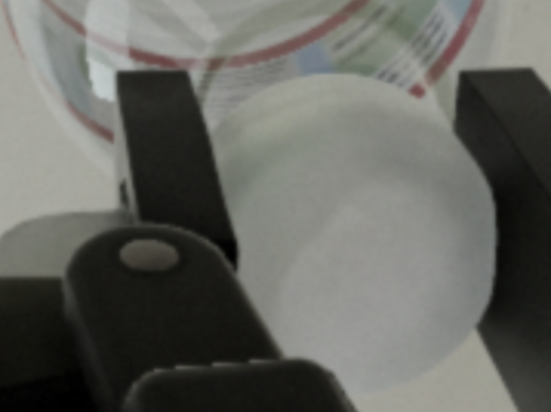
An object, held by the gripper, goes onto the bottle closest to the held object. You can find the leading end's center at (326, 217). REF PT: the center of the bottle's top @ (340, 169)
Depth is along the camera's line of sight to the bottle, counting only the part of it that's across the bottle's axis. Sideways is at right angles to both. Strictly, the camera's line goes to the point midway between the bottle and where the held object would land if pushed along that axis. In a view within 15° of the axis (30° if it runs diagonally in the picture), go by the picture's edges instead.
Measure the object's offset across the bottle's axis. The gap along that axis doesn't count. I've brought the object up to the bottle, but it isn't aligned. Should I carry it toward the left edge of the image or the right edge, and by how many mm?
The right edge, 3.0 mm

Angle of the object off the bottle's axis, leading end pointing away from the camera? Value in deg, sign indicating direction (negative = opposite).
10

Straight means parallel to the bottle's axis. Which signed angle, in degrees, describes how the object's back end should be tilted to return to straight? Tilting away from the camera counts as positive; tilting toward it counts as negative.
+10°

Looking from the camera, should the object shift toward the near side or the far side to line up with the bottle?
Near side

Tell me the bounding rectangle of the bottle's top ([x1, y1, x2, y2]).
[225, 62, 454, 270]

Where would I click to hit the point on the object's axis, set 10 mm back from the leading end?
(347, 254)

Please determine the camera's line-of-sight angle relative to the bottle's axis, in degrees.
30°

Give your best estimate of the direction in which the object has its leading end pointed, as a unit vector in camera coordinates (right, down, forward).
[-0.03, -0.22, 0.98]

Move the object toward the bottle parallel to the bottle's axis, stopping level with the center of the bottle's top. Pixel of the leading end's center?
(317, 194)

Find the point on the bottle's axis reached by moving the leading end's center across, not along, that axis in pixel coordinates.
(350, 191)

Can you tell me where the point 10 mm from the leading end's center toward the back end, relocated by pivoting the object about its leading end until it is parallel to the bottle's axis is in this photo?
(348, 271)
